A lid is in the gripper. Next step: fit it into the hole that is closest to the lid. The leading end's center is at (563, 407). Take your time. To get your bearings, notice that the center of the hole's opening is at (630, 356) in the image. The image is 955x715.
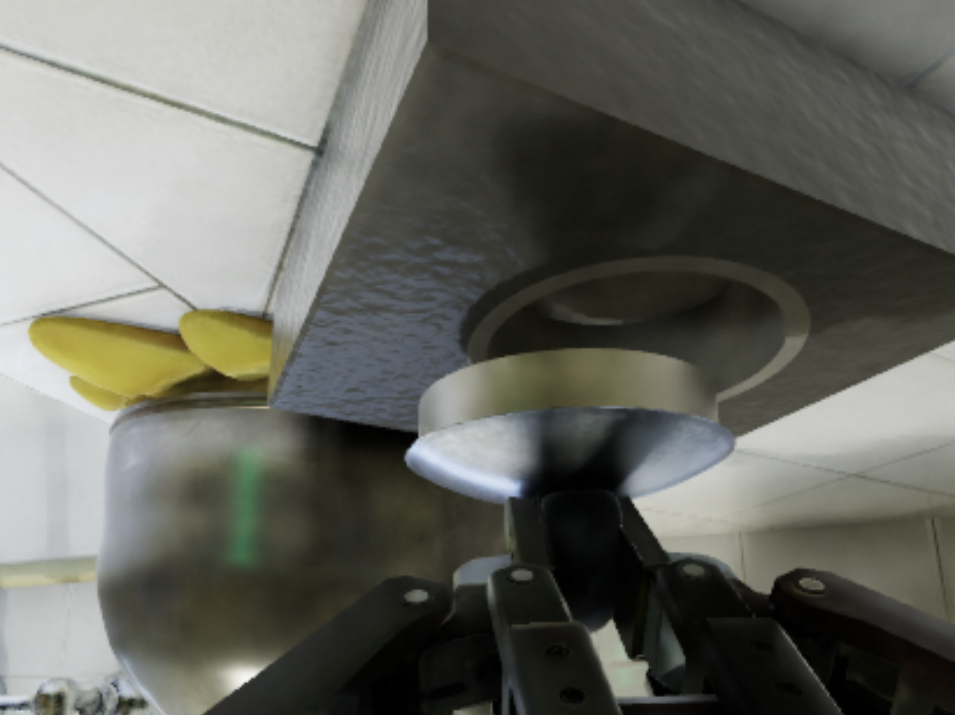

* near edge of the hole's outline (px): (634, 272)
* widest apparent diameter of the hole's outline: 303 px
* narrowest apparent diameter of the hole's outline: 139 px
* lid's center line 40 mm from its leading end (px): (569, 576)
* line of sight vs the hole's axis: 63°
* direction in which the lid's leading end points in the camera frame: [-0.01, -0.99, 0.16]
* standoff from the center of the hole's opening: 20.9 mm
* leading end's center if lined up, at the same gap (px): (634, 430)
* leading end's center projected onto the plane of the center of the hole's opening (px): (561, 327)
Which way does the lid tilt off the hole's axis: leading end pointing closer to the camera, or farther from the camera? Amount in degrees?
closer, 5°
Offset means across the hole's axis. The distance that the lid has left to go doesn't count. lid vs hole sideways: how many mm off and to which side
16.7 mm, left
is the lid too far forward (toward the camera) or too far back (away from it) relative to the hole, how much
too far forward, 17.9 mm
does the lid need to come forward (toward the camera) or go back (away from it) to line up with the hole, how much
back, 17.9 mm
